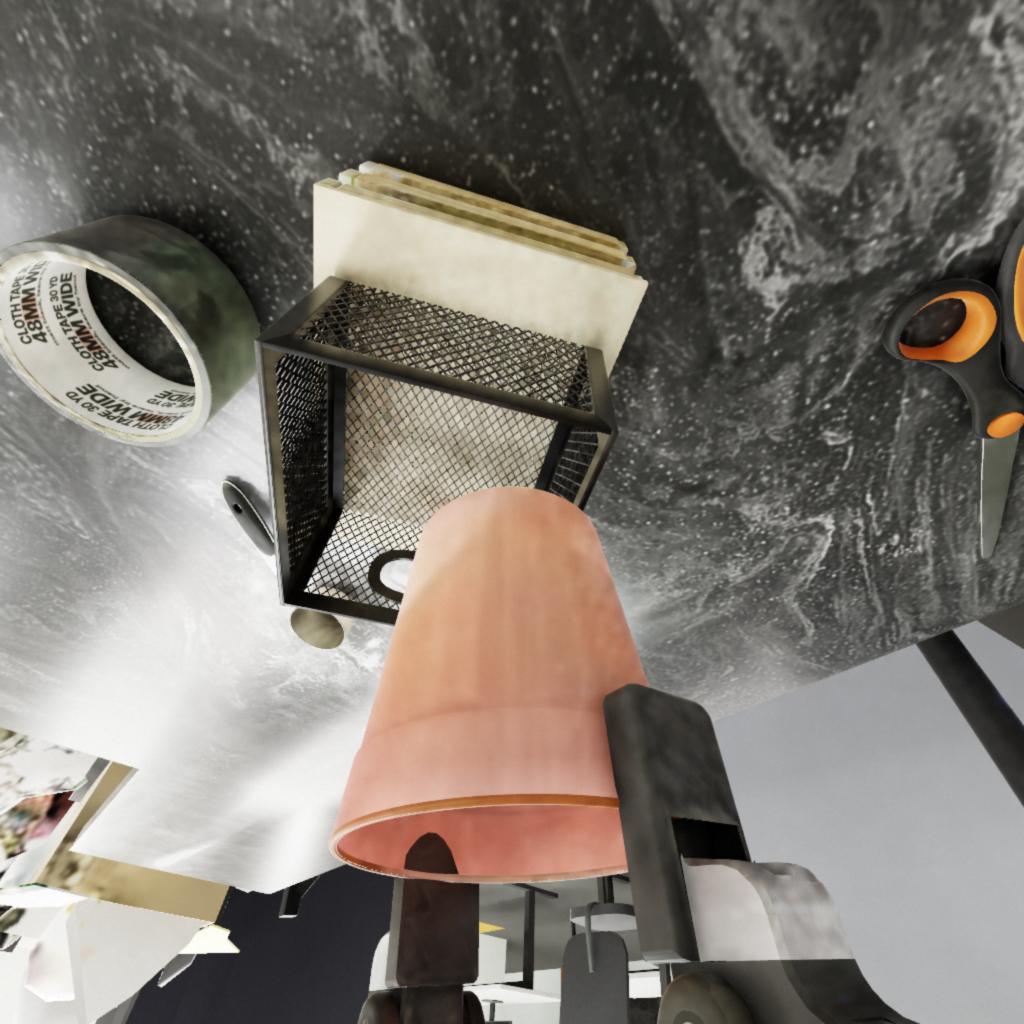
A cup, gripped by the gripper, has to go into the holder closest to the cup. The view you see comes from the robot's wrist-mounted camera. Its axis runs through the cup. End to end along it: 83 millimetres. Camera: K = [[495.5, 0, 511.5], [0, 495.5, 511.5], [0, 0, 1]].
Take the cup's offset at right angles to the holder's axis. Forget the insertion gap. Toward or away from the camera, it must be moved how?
Away from the camera

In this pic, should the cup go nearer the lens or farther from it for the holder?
Farther

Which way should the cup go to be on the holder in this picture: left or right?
left

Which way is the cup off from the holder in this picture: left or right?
right

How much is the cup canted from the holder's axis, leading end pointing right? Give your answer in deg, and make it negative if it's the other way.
-5

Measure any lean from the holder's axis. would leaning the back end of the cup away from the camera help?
no

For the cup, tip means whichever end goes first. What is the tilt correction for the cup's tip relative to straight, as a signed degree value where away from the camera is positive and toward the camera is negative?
+4°
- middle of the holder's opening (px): (419, 533)
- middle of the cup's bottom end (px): (508, 547)
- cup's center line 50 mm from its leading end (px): (512, 698)
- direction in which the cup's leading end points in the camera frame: [-0.02, -0.72, 0.70]
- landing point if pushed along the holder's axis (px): (509, 534)
